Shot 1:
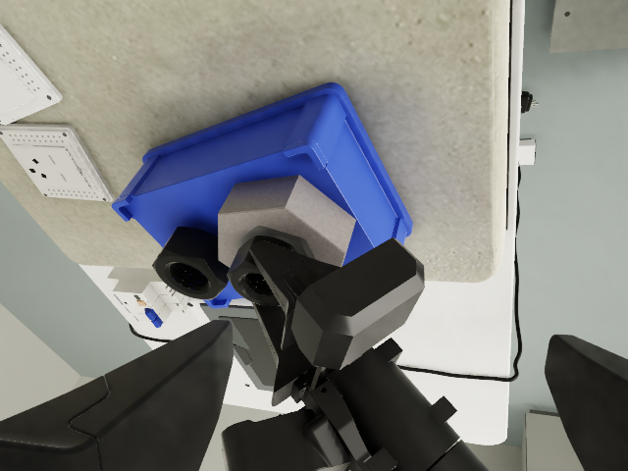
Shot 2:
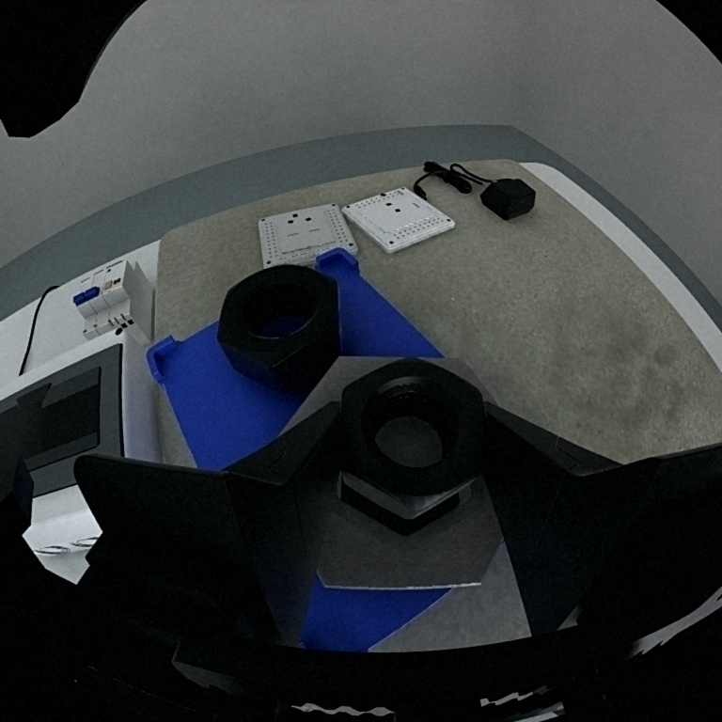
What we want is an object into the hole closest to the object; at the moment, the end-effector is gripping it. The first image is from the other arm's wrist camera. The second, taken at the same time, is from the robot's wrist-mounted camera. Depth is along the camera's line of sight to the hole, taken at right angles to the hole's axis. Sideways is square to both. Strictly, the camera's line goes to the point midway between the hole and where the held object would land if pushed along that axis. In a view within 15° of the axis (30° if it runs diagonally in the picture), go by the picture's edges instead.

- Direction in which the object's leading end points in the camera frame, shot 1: [0.24, -0.72, 0.65]
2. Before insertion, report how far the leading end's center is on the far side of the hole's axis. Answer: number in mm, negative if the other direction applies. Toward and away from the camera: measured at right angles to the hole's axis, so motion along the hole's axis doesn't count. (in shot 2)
3.4
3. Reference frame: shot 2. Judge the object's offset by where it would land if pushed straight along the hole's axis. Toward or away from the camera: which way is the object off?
Away from the camera
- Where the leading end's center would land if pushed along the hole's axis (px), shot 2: [406, 453]
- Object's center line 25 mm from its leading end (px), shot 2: [415, 426]
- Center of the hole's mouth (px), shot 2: [404, 462]
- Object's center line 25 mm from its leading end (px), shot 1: [261, 285]
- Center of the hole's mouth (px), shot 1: [277, 257]
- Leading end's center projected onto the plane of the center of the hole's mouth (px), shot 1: [273, 255]
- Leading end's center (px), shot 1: [272, 256]
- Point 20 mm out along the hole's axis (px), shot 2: [411, 442]
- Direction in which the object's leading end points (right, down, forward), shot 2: [0.02, 0.53, 0.85]
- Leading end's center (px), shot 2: [406, 452]
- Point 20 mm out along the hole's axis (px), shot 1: [268, 280]
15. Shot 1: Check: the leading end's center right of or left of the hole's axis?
Left
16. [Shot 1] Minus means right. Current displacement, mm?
3.4 mm
